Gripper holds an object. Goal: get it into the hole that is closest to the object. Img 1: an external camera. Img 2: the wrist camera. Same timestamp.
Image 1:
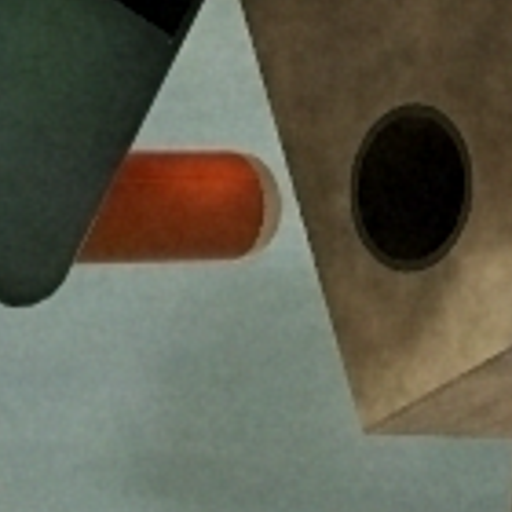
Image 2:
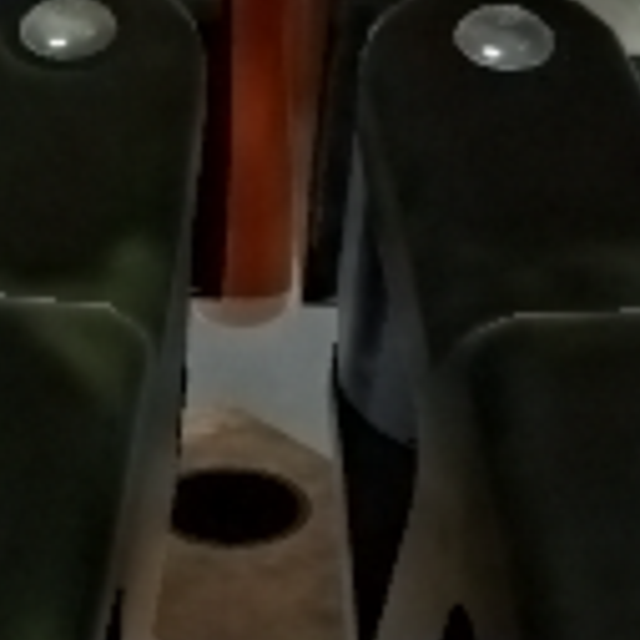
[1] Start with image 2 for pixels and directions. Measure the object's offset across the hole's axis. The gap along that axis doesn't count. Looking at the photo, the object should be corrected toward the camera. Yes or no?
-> Yes

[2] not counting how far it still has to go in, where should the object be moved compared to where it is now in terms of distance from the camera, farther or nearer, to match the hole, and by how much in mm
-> nearer, 2.3 mm

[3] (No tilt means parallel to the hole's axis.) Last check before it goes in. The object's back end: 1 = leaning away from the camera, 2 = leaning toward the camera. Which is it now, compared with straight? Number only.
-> 1

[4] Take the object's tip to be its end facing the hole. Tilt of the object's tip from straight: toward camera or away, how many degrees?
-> Toward, 4°

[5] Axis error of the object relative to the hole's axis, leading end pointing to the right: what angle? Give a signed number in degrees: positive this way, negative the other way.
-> -1
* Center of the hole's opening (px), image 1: (410, 188)
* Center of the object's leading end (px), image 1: (251, 205)
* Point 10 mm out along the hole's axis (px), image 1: (320, 180)
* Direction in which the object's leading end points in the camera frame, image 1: [0.70, -0.04, 0.71]
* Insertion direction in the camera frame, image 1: [0.68, 0.02, 0.73]
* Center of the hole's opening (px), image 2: (230, 505)
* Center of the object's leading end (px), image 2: (238, 312)
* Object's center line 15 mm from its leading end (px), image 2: (248, 129)
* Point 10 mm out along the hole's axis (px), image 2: (236, 400)
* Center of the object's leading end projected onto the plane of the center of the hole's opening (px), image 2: (228, 491)
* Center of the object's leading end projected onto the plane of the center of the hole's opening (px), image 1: (405, 217)

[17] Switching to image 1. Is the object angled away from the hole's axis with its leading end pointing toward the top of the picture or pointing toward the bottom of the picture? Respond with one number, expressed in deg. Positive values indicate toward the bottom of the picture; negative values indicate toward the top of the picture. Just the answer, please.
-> -4

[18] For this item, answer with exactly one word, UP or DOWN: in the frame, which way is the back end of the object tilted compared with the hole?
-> DOWN
